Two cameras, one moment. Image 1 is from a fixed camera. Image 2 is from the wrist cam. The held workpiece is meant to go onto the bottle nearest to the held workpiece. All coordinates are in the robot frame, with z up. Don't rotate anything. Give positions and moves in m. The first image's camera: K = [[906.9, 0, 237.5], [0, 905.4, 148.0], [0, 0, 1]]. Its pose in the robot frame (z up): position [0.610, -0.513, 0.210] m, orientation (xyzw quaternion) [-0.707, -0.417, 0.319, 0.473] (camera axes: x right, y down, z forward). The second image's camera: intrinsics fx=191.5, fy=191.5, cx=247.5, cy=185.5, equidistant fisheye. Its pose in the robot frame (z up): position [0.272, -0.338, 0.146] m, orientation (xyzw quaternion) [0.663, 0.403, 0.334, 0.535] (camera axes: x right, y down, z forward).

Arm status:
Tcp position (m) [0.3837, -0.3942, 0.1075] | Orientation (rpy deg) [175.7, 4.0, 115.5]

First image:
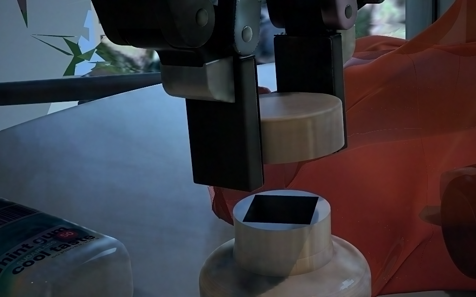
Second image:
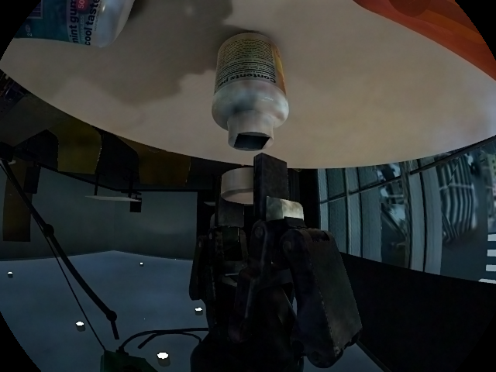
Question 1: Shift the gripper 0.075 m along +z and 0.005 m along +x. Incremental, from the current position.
[0.0050, 0.0000, 0.0750]
